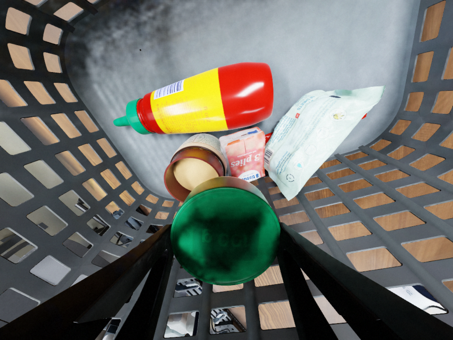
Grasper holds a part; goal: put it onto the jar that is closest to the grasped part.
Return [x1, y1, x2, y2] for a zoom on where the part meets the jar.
[130, 110, 310, 290]
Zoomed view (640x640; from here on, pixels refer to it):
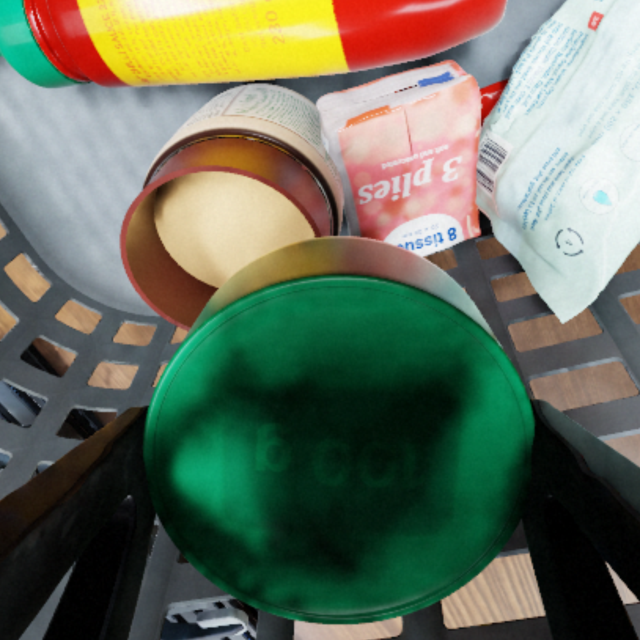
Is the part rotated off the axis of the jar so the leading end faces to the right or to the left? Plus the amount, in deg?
Right, 2 degrees
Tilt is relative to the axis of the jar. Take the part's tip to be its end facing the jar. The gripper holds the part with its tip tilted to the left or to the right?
The tip is tilted to the right.
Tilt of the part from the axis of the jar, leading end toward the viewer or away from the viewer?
Away
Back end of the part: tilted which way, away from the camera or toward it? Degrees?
Toward the camera, 16°
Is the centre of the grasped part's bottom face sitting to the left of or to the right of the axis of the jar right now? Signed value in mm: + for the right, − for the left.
34.5
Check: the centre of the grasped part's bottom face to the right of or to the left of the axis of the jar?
Right
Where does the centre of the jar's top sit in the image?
(223, 261)
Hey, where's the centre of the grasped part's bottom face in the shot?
(340, 388)
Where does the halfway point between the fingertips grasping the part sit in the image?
(339, 429)
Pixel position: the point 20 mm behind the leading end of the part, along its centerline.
(340, 449)
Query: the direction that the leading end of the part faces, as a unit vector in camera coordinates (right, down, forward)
[0.00, -0.20, 0.98]
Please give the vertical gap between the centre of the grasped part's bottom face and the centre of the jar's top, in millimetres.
43.1 mm
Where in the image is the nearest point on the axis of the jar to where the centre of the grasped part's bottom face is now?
(178, 371)
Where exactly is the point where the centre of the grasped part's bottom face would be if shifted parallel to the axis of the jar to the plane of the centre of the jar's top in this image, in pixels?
(344, 274)
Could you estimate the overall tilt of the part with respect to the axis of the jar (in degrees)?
16 degrees
